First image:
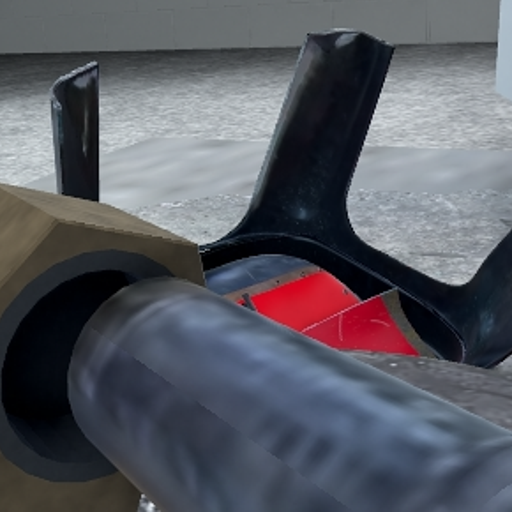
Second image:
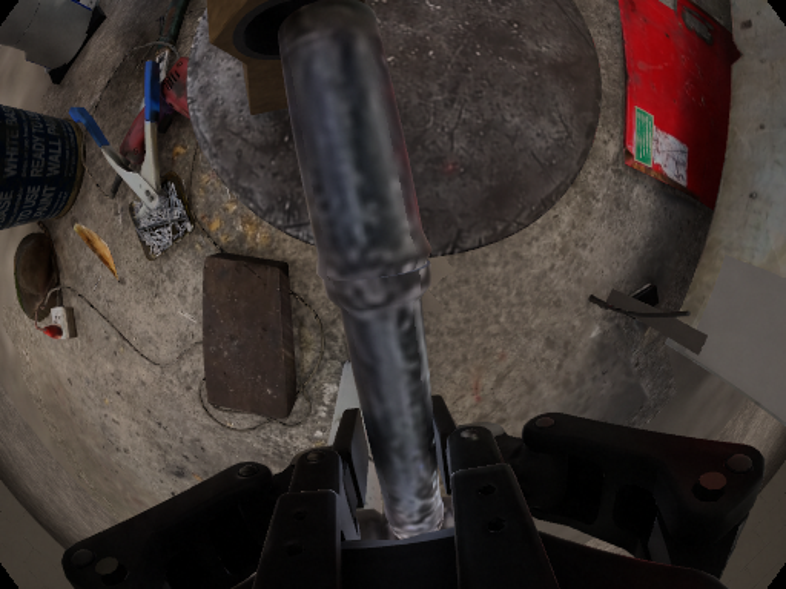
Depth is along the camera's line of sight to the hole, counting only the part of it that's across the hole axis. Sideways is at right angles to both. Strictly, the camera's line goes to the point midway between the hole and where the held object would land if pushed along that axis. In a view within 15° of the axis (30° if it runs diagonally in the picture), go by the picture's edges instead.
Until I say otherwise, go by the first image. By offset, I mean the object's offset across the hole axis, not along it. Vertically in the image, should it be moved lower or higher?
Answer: Lower
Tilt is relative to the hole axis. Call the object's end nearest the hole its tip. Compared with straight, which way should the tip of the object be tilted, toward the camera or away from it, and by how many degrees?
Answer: Toward the camera, 2°
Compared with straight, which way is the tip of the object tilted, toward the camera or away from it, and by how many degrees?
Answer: Away from the camera, 2°
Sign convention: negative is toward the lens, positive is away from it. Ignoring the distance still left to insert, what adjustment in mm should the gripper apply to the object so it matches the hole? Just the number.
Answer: -7.7
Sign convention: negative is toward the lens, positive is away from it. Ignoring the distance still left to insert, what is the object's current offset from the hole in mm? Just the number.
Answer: 7.7
